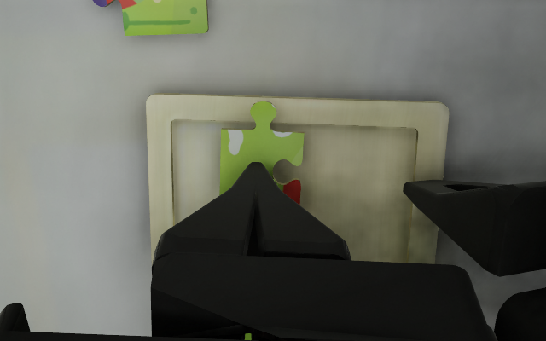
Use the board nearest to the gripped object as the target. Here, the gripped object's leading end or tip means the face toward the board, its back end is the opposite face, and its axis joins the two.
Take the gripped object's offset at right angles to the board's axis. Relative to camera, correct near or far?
Far

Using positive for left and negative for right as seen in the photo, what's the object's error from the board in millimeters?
+13.5 mm

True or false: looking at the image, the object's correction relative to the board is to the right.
True

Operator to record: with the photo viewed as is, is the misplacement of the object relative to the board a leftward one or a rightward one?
Leftward
